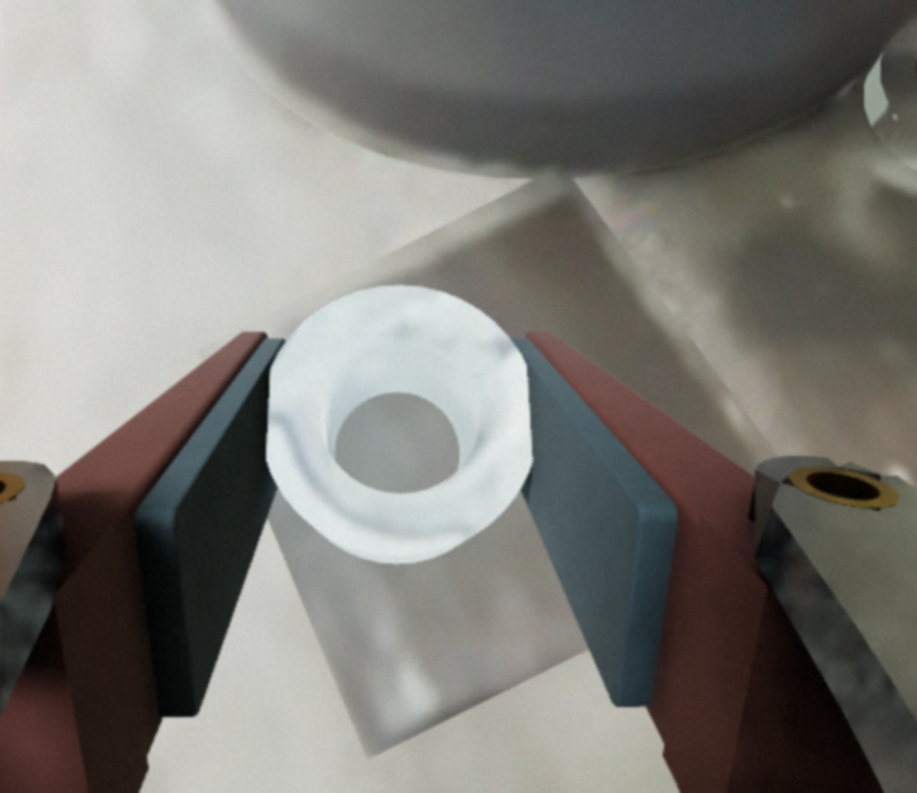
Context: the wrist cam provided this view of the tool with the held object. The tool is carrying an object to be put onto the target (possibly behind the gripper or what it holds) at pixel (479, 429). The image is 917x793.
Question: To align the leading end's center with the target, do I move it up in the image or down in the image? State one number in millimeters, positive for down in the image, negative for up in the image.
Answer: -5

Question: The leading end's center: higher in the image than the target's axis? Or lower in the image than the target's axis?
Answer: lower

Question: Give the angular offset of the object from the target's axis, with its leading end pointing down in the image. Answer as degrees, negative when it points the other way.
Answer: -1.5

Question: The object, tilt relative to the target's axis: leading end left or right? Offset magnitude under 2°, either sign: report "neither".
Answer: left

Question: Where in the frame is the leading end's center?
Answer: (397, 452)

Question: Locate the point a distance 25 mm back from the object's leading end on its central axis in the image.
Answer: (400, 417)

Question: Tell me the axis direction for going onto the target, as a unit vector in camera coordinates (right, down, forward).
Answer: [0.15, 0.30, 0.94]

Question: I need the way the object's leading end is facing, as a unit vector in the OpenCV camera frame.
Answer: [-0.04, 0.28, 0.96]

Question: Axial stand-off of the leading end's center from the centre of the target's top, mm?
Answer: Hard to tell from nearly end-on: about 0 to 12 mm. A side view would help.

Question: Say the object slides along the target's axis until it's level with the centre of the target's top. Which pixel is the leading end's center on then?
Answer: (403, 459)
